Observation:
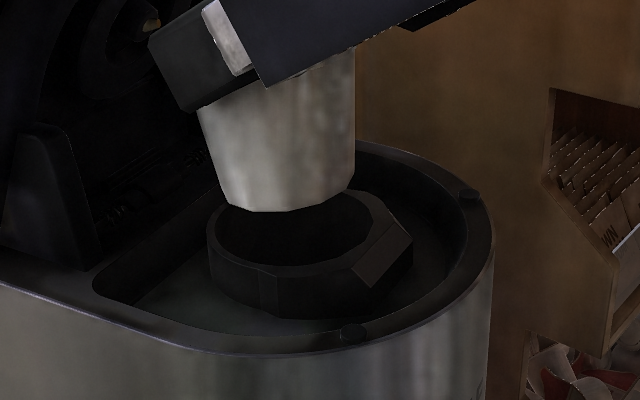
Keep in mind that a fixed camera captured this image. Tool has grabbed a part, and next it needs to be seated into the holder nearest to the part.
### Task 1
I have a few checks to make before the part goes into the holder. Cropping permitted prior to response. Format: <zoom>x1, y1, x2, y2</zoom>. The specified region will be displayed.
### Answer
<zoom>180, 20, 440, 280</zoom>
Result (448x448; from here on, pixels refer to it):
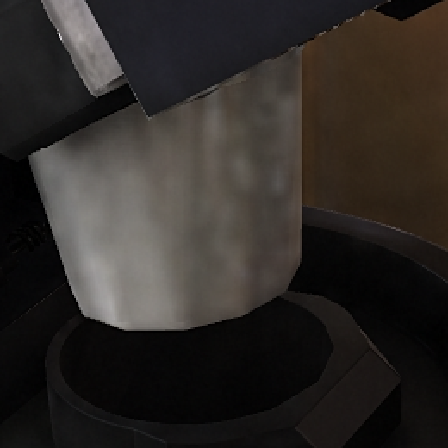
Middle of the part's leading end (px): (186, 282)
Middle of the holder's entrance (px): (196, 351)
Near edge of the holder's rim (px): (200, 427)
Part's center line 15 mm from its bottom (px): (173, 198)
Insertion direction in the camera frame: [0.03, 0.87, 0.50]
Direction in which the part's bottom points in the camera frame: [0.13, 0.89, 0.44]
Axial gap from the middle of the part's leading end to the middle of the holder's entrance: 13.3 mm
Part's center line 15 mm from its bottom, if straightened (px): (181, 200)
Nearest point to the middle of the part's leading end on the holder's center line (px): (192, 282)
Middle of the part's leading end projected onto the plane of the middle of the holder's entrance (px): (190, 351)
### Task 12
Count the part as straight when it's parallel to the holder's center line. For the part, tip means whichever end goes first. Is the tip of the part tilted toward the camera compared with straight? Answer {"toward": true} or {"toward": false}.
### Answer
{"toward": true}
